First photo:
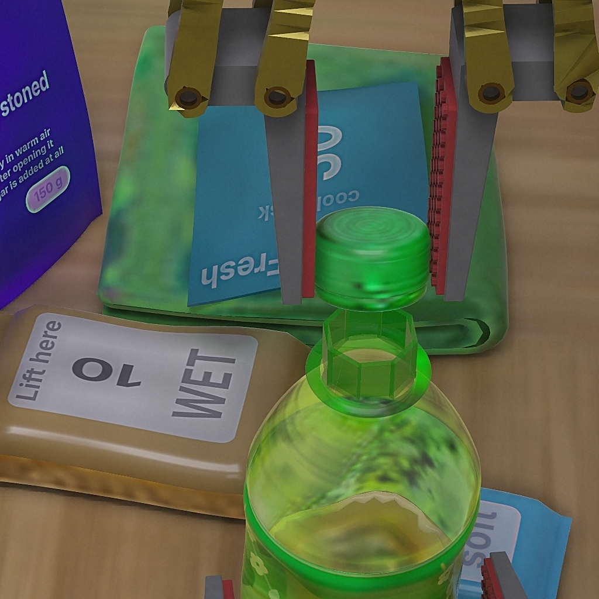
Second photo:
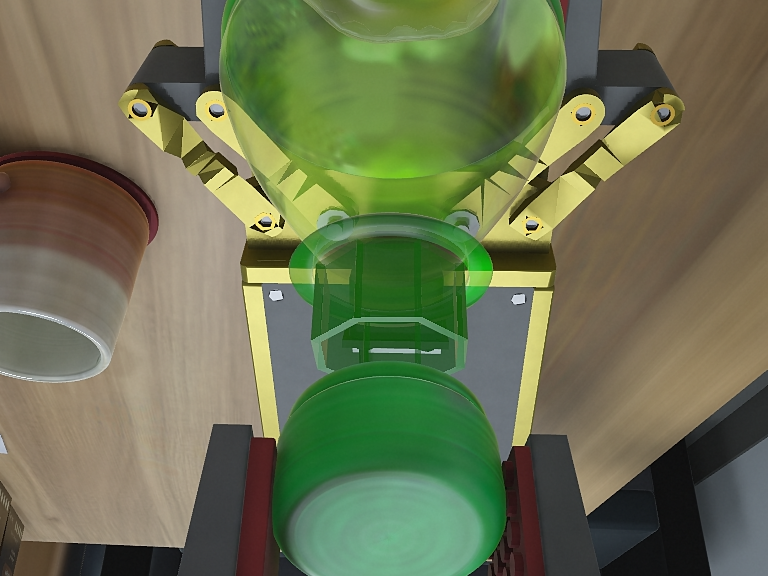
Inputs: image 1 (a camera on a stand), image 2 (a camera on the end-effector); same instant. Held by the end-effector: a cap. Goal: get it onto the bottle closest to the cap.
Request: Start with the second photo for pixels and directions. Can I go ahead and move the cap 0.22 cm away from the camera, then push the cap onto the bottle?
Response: No. Tilt the cap's back end 21° away from the camera, pivoting on its leading end. Then make that move, and guide it straight on.
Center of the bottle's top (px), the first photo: (370, 332)
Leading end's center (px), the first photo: (369, 288)
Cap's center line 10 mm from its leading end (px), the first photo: (370, 251)
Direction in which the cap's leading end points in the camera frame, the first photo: [0.00, 0.91, 0.42]
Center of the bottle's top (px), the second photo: (390, 354)
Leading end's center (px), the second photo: (387, 434)
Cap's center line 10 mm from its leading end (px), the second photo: (387, 491)
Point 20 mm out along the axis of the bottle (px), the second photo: (388, 485)
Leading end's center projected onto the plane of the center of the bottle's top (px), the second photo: (388, 348)
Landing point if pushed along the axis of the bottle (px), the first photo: (368, 325)
